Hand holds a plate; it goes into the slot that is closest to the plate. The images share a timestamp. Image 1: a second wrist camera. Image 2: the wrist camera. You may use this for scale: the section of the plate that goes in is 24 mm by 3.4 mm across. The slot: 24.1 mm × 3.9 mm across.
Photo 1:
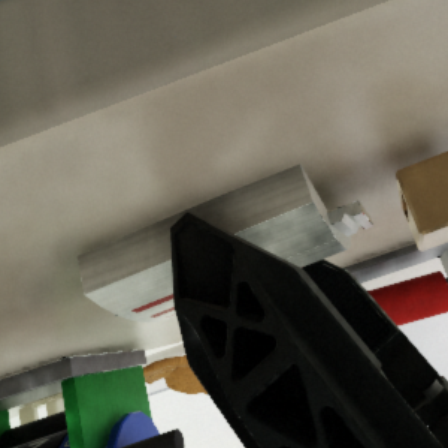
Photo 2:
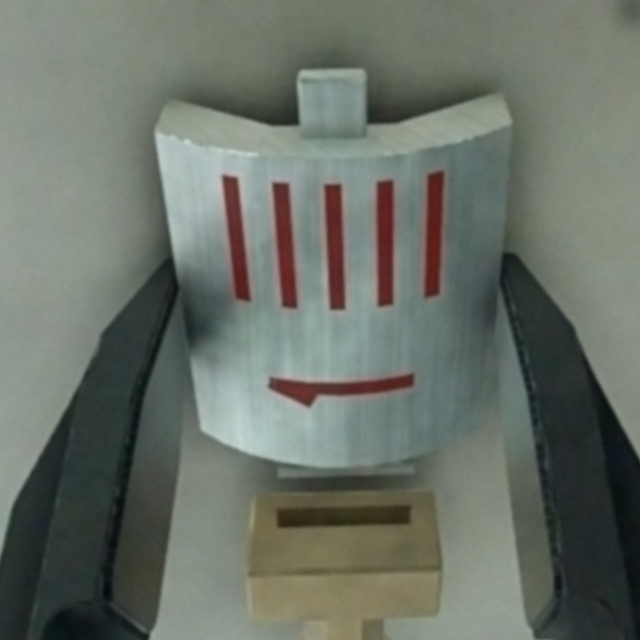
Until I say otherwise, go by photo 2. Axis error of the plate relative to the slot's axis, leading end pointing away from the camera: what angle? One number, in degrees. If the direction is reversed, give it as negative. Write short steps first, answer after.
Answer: If it were straight, the plate would be seen about 40° from end-on
It's seen about 39° from end-on
Its back end leans 40 - 39 = 1° closer to the camera, so its leading end points farther from the camera
Answer: 1

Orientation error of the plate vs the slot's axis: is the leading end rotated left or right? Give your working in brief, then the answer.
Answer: Leading end at (346, 468)
50 mm back along its center line: (338, 241)
If it were straight, that would be at (347, 237)
The difference has a component of 9.4 px left
At about 6.72 px/mm, that's 9.4 / 6.72 = 1.4 mm
Its back end leans asin(1.4 / 50) = 2° that way, so its leading end points right
Answer: right

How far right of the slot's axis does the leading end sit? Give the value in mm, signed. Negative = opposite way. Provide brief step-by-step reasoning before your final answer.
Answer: Leading end at (346, 468), slot at (344, 516)
Gap along the axis ≈ 10.2 mm
Pushed straight in, it lands at (346, 507)
Its miss has a component of 1.9 px right
Scale that way ≈ 5.49 px/mm
Offset = 1.9 / 5.49 = 0.3 mm
Answer: 0.3

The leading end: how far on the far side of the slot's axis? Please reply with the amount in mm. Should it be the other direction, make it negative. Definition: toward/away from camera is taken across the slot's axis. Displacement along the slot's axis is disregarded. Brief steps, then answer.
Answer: Photo 2: leading end at (346, 468), slot at (344, 516)
Photo 1: leading end at (366, 214), slot at (405, 207)
Let g be the gap along the axis, d the offset away from photo 2's camera, and s the offset to the right in photo 2
s ≈ 0.4 mm
In photo 2 it looks 7.7 mm out along the axis: 0.61 g + 0.79 d = 7.7
In photo 1 it looks 10.2 mm out along the axis: 1.0 g + 0.01 d - 0.05 s = 10.2
Solving: g = 10.2 mm, d = 1.9 mm
Answer: 1.9
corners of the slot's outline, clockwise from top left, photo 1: (401, 190), (406, 204), (408, 222), (403, 210)
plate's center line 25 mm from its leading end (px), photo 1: (283, 247)
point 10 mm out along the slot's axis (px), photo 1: (370, 220)
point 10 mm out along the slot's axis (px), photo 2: (344, 478)
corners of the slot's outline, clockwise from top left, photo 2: (277, 508), (409, 505), (411, 523), (276, 527)
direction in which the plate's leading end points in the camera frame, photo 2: [0.01, 0.87, 0.50]
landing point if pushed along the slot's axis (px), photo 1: (402, 201)
